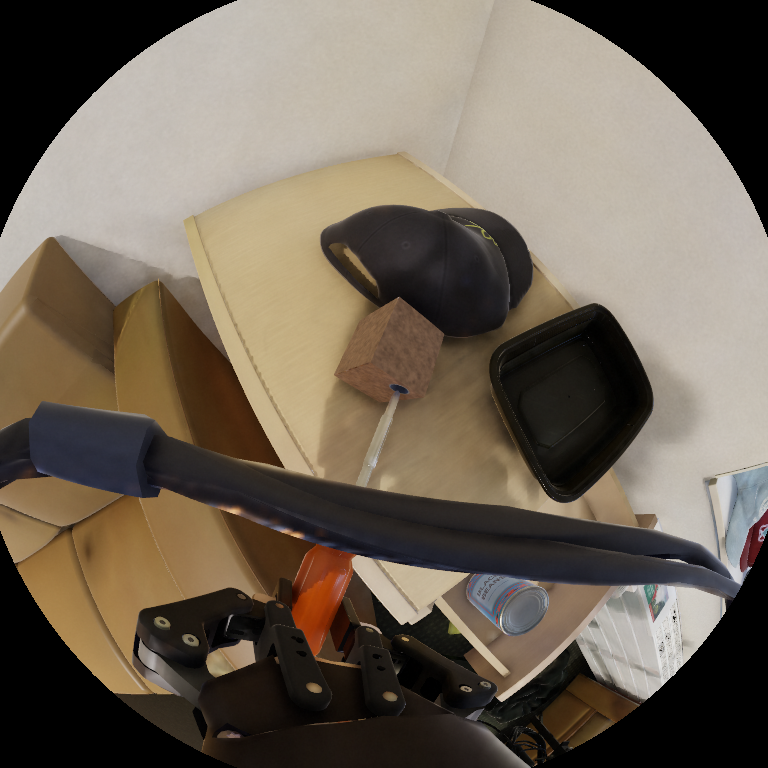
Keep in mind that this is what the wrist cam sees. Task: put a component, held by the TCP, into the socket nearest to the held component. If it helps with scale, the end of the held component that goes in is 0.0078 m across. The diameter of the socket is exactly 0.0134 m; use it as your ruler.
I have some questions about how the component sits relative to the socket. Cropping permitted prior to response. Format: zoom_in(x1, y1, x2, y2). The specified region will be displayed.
zoom_in(340, 340, 440, 440)
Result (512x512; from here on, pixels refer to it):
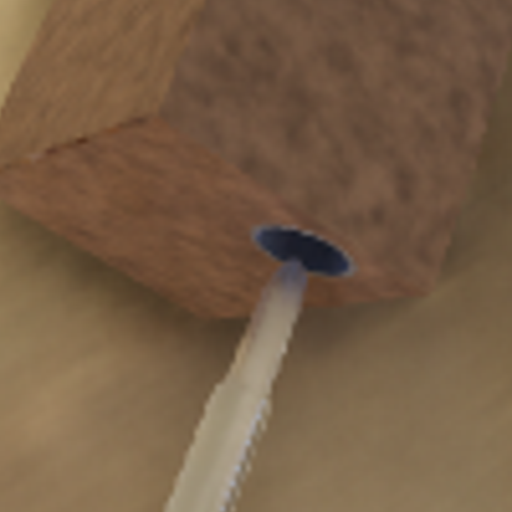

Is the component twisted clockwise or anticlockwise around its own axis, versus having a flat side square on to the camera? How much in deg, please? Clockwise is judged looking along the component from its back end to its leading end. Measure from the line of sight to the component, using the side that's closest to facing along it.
Hard to tell from this view: somewhere between 44° clockwise and 2° clockwise. I'd look again from closer, or from another side.

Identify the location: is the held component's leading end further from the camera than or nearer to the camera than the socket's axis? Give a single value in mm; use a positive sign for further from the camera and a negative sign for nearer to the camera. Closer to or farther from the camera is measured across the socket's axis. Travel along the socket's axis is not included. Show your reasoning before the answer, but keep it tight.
Leading end at (296, 259), socket at (302, 251)
Gap along the axis ≈ 0.7 mm
Pushed straight in, it lands at (298, 254)
Its miss has a component of 4.3 px further from the camera
Scale that way ≈ 2.58 px/mm
Offset = 4.3 / 2.58 = 1.7 mm
So: 1.7

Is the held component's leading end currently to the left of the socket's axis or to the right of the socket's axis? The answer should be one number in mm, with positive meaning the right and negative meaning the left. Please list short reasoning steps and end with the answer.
Leading end at (296, 259), socket at (302, 251)
Gap along the axis ≈ 0.7 mm
Pushed straight in, it lands at (298, 254)
Its miss has a component of 3.5 px to the left
Scale that way ≈ 7.35 px/mm
Offset = 3.5 / 7.35 = 0.5 mm
So: -0.5
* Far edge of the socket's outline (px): (297, 267)
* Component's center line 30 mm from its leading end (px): (222, 452)
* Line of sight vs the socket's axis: 69°
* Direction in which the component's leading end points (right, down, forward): [0.34, -0.81, 0.48]
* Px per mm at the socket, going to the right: 7.4
